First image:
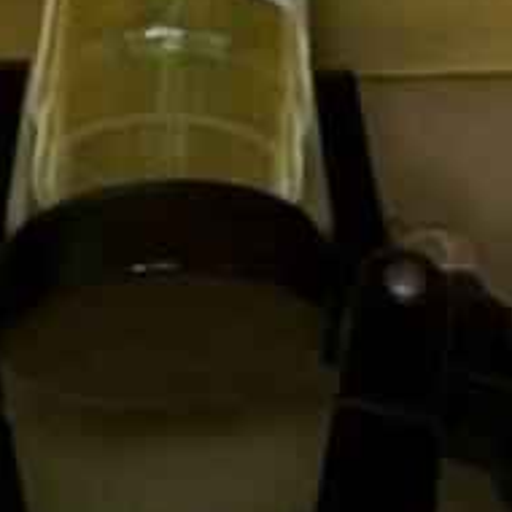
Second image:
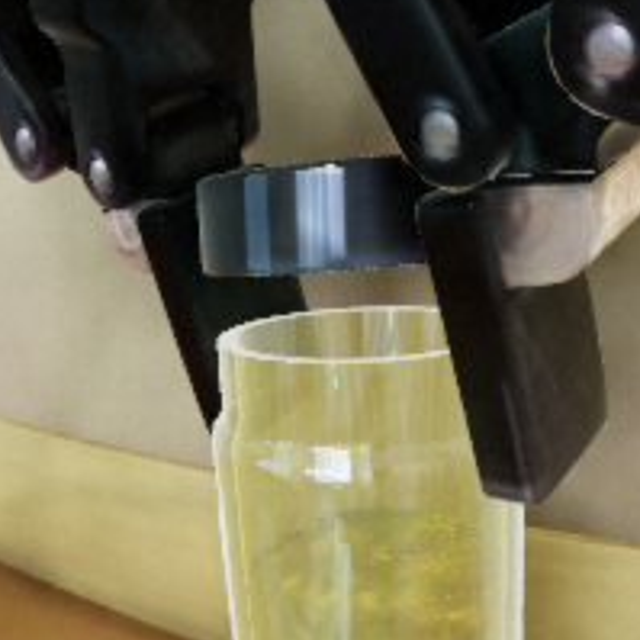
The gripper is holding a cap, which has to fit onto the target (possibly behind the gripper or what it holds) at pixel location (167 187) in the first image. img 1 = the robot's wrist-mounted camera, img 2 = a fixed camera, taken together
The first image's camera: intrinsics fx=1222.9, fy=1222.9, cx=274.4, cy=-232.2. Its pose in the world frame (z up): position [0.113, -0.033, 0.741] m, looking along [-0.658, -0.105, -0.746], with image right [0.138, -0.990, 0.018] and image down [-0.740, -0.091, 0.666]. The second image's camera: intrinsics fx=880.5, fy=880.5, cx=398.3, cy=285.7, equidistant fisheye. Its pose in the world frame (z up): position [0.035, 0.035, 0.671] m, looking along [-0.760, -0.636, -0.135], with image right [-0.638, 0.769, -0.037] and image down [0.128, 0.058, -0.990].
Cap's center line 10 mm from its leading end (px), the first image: (166, 330)
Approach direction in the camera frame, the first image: [-0.02, -0.67, 0.75]
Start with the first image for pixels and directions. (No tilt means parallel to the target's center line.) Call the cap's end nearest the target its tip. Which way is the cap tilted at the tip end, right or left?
Left
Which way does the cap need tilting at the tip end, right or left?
Right
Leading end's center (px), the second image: (370, 259)
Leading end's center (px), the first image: (165, 256)
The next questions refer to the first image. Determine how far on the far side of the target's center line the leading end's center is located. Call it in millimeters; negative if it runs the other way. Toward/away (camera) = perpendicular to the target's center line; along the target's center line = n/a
2
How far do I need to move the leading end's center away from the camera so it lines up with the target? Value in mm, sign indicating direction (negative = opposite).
-2
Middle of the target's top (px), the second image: (364, 330)
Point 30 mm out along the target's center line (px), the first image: (156, 408)
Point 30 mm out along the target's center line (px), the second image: (354, 100)
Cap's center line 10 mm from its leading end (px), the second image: (365, 183)
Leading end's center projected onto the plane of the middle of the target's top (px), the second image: (373, 327)
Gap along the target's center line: 9 mm
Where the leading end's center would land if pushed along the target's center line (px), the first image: (168, 195)
